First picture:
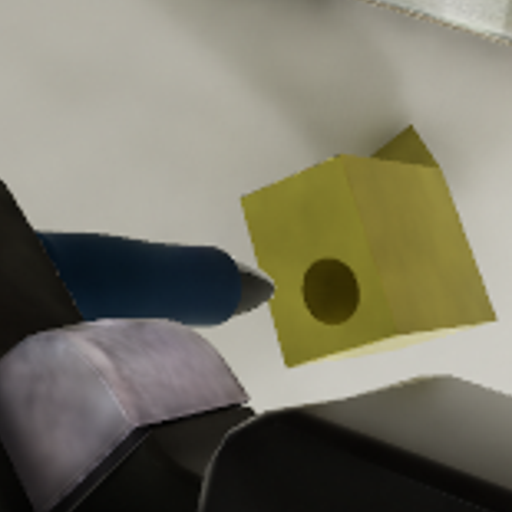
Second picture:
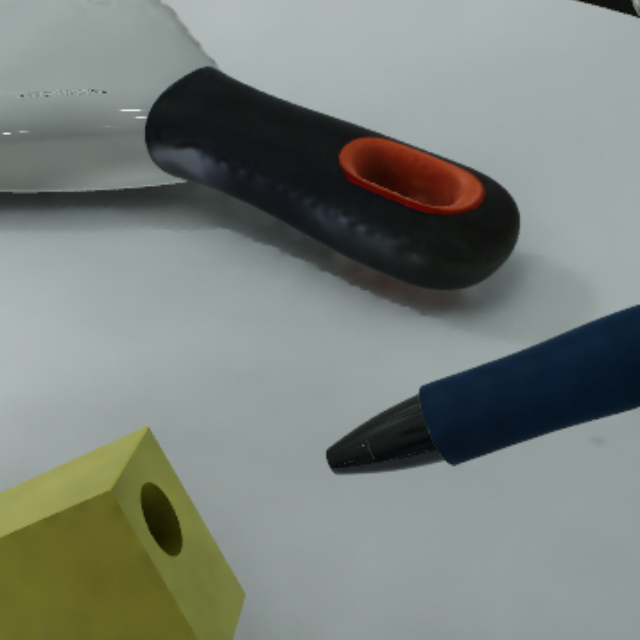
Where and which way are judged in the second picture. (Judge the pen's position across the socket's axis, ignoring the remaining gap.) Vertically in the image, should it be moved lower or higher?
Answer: Higher

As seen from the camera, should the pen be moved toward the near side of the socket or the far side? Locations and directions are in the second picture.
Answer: far

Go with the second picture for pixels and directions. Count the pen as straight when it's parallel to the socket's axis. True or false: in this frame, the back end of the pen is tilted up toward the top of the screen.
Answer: False

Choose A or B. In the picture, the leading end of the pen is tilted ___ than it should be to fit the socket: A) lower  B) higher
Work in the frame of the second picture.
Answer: B

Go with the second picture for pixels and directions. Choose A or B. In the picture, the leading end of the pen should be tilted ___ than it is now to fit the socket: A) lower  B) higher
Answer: A

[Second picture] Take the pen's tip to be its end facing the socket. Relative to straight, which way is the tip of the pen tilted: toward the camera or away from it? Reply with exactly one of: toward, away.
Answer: away

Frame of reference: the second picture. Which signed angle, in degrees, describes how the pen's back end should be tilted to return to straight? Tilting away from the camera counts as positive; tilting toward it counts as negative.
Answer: +3°

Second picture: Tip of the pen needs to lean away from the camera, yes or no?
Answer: No
